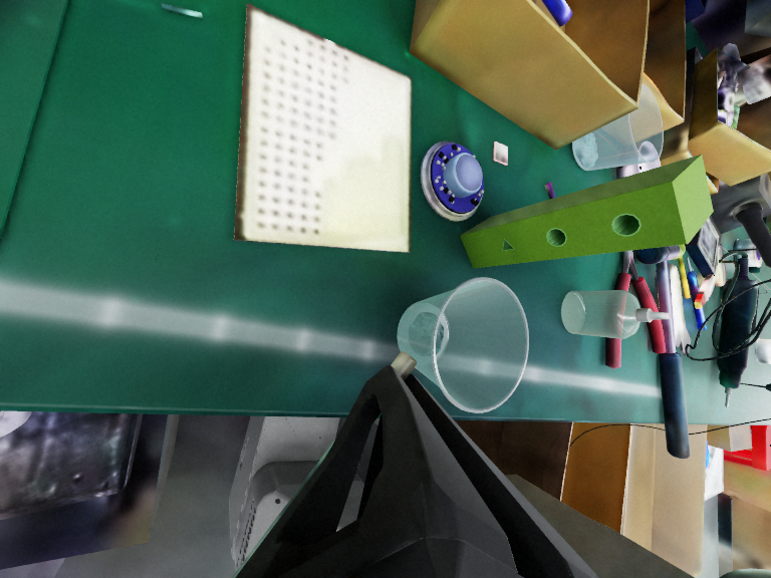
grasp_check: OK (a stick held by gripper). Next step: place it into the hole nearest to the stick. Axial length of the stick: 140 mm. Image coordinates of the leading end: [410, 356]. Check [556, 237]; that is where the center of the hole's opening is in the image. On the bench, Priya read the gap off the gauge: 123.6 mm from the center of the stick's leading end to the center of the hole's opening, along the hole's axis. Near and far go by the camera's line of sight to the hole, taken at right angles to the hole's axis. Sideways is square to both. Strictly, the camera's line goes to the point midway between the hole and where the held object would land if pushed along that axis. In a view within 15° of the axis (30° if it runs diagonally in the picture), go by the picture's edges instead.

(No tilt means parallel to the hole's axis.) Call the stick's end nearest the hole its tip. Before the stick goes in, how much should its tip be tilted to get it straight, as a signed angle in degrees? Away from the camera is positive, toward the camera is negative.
+20°
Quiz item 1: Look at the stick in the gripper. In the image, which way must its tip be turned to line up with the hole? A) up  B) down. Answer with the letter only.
B
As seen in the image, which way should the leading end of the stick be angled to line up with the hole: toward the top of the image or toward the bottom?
bottom
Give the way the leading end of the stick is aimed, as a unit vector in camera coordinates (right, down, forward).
[0.61, -0.77, 0.17]
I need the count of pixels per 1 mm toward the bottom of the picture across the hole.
1.7
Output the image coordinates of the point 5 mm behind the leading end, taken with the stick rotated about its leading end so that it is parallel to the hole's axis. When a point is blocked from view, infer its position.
[401, 362]
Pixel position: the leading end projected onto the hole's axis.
[407, 352]
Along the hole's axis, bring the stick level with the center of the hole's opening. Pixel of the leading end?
[558, 239]
